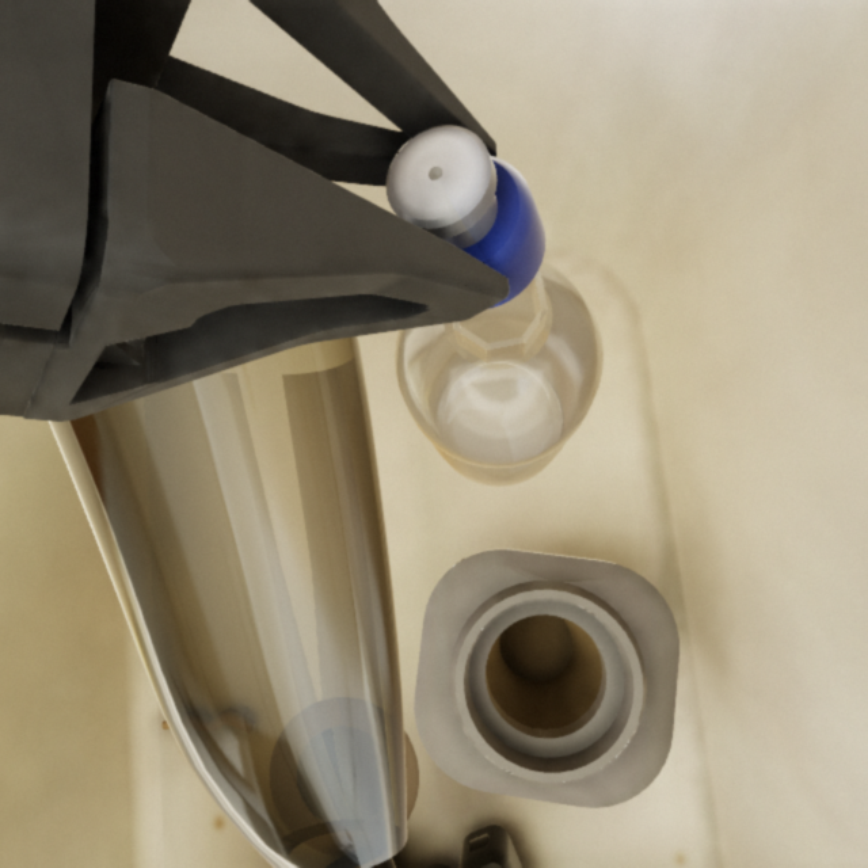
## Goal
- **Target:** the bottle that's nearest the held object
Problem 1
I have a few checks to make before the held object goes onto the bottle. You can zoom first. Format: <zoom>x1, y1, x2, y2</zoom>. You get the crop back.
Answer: <zoom>390, 120, 680, 410</zoom>
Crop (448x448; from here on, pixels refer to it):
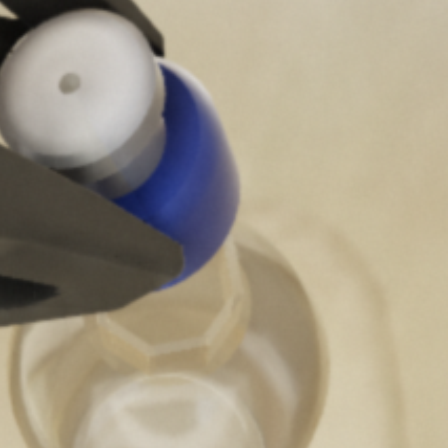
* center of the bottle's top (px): (165, 280)
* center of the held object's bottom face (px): (140, 199)
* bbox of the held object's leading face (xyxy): [45, 106, 240, 294]
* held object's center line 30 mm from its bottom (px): (69, 83)
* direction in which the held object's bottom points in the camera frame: [0.31, 0.17, 0.93]
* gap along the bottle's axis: 3.5 mm
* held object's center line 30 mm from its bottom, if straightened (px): (133, 92)
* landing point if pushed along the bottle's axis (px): (141, 208)
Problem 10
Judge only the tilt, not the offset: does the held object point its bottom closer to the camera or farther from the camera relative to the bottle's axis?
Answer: closer
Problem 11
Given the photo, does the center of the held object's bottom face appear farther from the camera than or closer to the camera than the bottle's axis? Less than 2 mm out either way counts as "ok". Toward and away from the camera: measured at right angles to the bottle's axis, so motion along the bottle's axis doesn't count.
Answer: farther
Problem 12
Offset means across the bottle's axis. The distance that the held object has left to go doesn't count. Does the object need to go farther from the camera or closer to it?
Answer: Closer to the camera, by 10.2 mm.
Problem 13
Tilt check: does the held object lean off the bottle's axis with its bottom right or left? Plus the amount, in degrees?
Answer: right, 13°
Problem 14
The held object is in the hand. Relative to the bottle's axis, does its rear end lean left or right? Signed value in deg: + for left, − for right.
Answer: 13
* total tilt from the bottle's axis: 13°
